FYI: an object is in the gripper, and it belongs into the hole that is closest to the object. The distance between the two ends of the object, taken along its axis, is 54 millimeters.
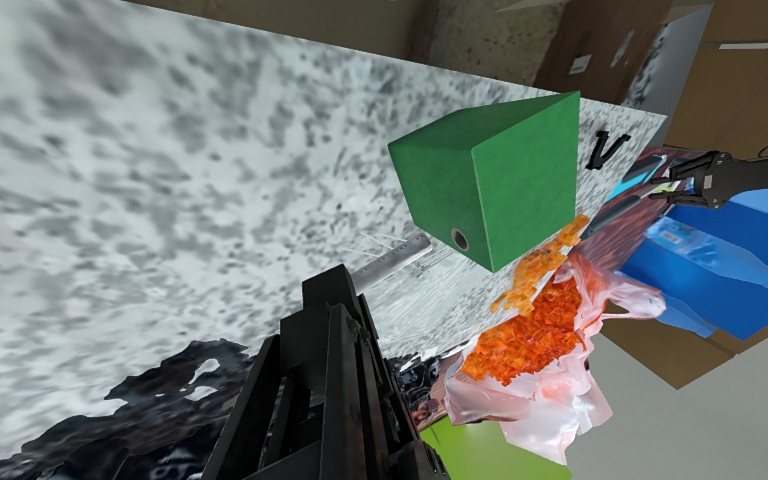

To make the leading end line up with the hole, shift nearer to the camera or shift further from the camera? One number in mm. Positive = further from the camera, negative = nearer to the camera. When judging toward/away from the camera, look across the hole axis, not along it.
6.1
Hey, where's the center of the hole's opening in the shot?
[459, 239]
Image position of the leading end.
[426, 241]
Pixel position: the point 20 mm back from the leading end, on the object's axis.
[381, 267]
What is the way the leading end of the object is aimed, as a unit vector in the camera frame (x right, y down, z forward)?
[0.85, -0.49, 0.19]
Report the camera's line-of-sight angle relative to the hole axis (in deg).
64.7
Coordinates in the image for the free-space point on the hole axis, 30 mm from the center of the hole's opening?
[399, 276]
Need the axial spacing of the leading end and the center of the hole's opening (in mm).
14.8
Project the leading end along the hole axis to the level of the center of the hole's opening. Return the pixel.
[456, 222]
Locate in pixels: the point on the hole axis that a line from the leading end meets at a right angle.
[430, 257]
